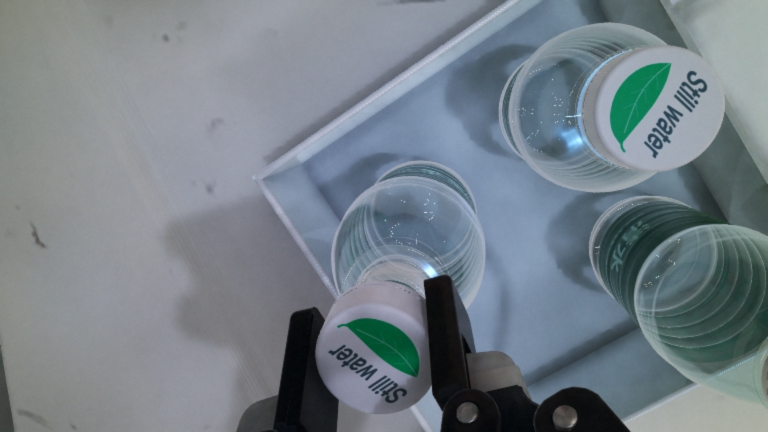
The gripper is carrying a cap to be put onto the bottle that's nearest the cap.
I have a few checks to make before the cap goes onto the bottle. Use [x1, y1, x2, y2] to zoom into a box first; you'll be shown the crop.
[270, 260, 440, 430]
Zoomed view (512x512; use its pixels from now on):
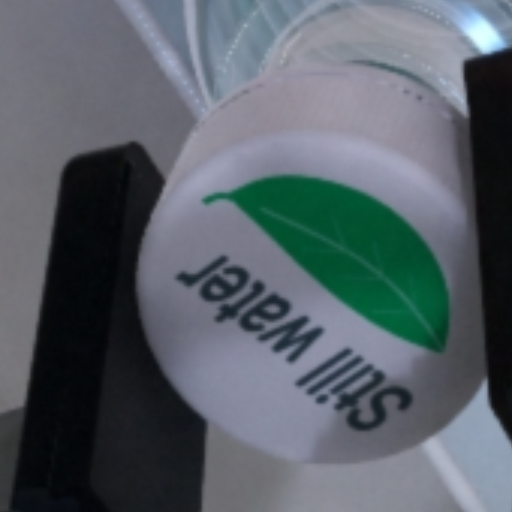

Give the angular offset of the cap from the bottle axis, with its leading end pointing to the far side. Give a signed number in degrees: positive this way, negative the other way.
-5

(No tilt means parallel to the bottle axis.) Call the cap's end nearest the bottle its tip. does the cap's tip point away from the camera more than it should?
no

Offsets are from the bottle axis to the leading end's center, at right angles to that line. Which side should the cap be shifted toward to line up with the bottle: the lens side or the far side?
the lens side

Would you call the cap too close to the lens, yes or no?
No
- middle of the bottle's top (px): (361, 172)
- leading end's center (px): (340, 225)
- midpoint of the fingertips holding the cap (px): (338, 163)
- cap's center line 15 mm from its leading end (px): (315, 305)
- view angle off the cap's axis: 28°
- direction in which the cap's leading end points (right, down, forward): [0.14, -0.26, 0.96]
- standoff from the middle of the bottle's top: 4.4 mm
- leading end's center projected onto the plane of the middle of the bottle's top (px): (346, 208)
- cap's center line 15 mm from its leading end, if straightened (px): (320, 291)
